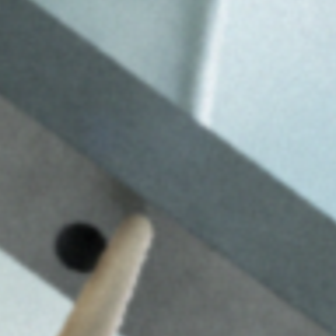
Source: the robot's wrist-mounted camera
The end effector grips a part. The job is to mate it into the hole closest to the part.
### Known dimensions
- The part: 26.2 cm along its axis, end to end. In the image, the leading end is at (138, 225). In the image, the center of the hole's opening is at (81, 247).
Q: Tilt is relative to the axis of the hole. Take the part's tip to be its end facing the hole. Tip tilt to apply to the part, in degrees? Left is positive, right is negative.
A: -8°

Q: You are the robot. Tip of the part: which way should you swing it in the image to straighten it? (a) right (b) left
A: a

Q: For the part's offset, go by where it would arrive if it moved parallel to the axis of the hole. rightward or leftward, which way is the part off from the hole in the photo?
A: rightward

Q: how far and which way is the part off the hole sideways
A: 7.3 mm right

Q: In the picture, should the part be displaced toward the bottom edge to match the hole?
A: Yes

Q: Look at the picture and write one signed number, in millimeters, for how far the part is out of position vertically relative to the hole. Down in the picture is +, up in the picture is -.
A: -3.5 mm

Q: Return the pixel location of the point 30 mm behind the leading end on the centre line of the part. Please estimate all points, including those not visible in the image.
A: (98, 311)

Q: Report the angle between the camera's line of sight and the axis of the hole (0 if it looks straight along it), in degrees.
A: 25°

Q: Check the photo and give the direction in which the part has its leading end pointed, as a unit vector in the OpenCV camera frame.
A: [-0.04, -0.24, 0.97]

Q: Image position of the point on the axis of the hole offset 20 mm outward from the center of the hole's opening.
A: (25, 305)

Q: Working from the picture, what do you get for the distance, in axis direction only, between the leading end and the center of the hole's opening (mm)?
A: 2.0 mm

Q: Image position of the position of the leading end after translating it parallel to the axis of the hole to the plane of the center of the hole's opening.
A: (142, 220)

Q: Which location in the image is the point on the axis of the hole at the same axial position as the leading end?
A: (76, 253)

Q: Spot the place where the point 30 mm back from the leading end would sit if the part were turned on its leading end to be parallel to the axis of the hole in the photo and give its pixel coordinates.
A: (57, 313)

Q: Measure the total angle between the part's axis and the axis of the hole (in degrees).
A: 8°
